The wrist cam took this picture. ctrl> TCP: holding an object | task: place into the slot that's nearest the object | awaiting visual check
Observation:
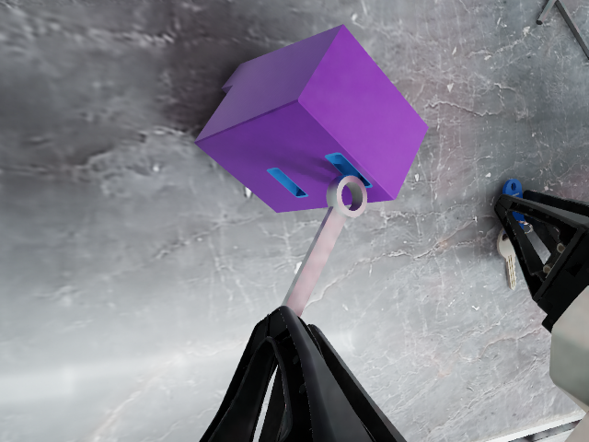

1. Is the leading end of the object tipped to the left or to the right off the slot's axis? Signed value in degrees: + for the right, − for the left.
-1
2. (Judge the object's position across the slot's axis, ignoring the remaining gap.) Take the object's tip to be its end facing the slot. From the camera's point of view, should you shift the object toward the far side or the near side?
The near side
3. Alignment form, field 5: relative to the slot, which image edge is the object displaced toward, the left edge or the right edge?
Right edge
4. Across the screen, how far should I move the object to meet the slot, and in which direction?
3.7 mm to the left
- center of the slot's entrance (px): (348, 171)
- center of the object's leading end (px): (355, 179)
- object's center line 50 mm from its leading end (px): (301, 291)
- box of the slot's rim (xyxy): [326, 153, 371, 187]
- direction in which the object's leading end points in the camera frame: [0.43, -0.83, 0.37]
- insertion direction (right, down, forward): [0.44, -0.82, 0.37]
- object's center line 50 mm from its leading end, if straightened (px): (299, 290)
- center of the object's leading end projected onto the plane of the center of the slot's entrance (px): (356, 178)
